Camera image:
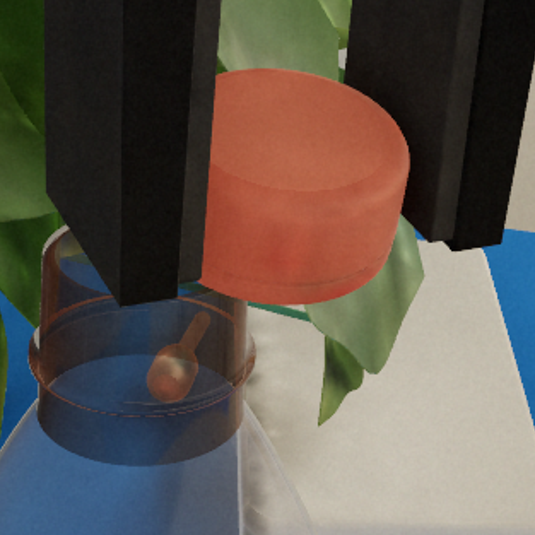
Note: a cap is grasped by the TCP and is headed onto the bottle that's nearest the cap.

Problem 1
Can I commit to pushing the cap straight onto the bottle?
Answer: Not yet. Tilt the cap's rear end 4° left and 10° away from the camera, pivoting on its bottom. Move the cap 15.0 mm left and 2.9 mm away from the camera. Then push it straight on.
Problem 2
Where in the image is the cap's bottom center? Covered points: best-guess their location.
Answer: (271, 229)
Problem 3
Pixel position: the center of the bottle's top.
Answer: (146, 253)
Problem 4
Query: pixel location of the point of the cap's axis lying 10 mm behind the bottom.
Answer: (282, 162)
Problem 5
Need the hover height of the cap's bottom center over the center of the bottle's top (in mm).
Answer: 5.6 mm
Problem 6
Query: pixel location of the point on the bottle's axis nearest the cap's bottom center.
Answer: (148, 212)
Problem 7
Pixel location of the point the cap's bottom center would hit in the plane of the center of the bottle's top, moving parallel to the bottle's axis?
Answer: (268, 269)
